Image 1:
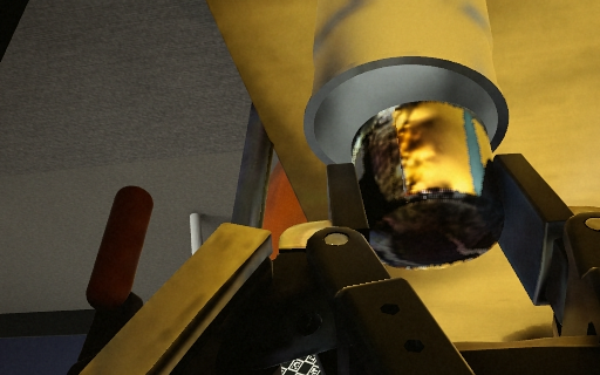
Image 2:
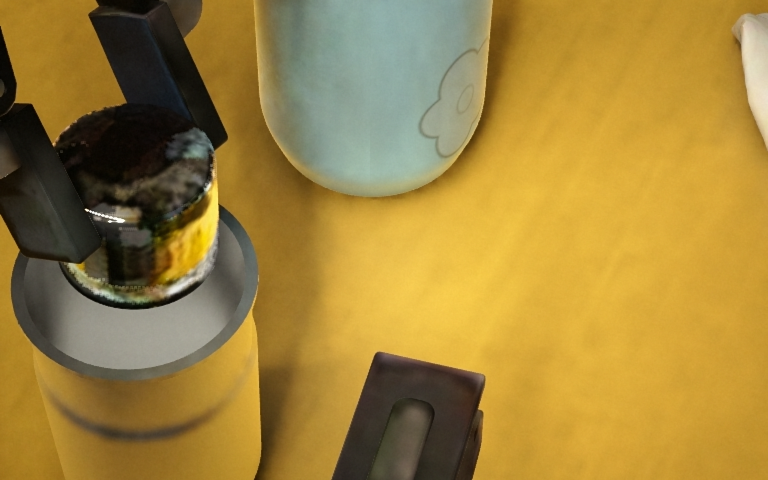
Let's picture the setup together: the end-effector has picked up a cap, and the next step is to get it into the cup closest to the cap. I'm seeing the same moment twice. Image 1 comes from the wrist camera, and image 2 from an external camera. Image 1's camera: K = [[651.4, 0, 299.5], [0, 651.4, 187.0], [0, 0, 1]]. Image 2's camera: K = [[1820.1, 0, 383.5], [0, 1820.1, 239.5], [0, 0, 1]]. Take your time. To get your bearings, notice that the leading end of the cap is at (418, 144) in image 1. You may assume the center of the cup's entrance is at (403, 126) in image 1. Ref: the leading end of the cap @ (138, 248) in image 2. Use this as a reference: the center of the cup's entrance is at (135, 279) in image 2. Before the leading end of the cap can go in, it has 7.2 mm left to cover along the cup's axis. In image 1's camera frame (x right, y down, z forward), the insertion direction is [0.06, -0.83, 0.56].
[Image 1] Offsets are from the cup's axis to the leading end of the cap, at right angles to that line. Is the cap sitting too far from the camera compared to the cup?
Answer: No
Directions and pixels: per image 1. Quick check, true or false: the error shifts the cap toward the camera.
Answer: True
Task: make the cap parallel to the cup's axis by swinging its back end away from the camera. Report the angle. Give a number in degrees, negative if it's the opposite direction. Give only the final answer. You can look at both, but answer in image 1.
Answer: 1
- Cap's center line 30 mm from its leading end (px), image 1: (430, 236)
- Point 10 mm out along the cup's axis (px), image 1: (404, 154)
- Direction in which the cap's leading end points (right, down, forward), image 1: [0.00, -0.81, 0.58]
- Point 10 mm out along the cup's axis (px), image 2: (131, 253)
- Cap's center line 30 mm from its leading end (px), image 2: (128, 159)
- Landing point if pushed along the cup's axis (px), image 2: (141, 266)
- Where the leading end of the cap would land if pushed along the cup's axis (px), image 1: (417, 124)
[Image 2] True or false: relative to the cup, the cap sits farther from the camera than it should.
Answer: True
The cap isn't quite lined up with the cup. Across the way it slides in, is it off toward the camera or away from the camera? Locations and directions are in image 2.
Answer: away
